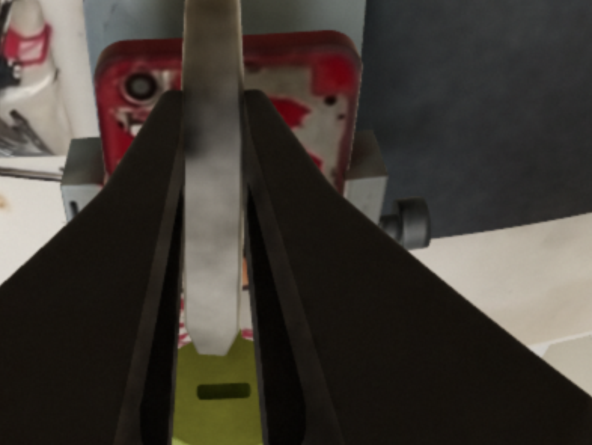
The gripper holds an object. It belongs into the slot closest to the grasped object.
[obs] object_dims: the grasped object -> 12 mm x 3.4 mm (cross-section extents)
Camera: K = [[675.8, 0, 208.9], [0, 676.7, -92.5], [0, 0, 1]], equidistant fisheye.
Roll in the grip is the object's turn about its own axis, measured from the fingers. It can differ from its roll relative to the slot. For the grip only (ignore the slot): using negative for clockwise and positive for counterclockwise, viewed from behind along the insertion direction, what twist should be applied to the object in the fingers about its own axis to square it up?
6°
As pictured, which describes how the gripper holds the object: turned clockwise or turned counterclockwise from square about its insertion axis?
It's held turned clockwise from square.
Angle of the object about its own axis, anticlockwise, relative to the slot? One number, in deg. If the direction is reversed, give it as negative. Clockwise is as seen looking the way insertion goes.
-7
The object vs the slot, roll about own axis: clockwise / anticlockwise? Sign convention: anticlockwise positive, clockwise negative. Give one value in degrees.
-7
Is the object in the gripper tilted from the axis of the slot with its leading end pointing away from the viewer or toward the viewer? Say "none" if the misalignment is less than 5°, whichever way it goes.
none
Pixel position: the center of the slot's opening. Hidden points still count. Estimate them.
(223, 391)
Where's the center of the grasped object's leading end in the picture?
(212, 350)
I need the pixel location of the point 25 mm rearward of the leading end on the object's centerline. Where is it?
(212, 285)
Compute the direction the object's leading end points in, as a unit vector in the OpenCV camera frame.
[0.00, 0.94, 0.33]
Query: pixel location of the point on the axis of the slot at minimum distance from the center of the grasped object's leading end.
(224, 351)
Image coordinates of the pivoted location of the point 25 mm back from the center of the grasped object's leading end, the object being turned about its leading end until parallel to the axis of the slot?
(211, 287)
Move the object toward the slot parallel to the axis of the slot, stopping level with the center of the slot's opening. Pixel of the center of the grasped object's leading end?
(213, 391)
